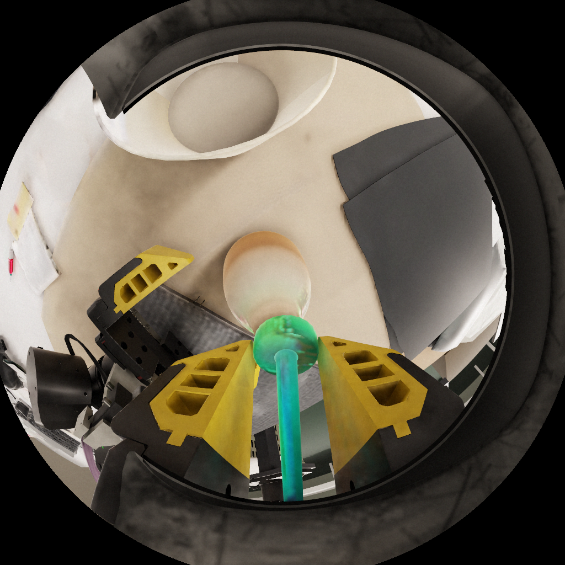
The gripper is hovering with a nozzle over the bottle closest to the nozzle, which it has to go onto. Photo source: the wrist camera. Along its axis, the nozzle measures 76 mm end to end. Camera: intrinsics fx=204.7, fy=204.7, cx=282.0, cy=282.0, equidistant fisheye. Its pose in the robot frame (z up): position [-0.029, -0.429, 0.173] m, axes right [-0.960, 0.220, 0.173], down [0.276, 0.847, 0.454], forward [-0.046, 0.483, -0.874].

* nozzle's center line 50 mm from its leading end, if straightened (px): (311, 431)

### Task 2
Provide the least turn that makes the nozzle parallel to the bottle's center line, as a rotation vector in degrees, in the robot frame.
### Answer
[-6, -9, 0]
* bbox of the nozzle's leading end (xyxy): [254, 314, 316, 361]

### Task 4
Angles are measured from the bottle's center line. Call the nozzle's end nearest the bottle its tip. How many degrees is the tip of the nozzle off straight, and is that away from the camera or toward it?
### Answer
6°, away from the camera
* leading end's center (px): (285, 340)
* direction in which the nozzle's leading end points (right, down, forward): [0.00, -0.40, 0.92]
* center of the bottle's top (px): (278, 332)

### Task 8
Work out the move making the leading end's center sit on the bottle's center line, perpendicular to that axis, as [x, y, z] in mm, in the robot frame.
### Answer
[2.7, -2.5, 0.0]

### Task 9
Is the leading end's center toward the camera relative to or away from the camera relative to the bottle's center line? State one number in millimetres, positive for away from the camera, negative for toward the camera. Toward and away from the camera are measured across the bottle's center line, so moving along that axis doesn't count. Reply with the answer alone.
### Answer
2.4
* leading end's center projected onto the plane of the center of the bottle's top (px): (284, 333)

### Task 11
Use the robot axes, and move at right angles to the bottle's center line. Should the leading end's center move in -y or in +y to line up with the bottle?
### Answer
-y

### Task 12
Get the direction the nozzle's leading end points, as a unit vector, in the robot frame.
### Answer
[-0.15, 0.11, -0.98]

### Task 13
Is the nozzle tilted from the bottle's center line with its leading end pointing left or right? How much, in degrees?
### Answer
right, 9 degrees
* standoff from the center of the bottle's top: 5.0 mm
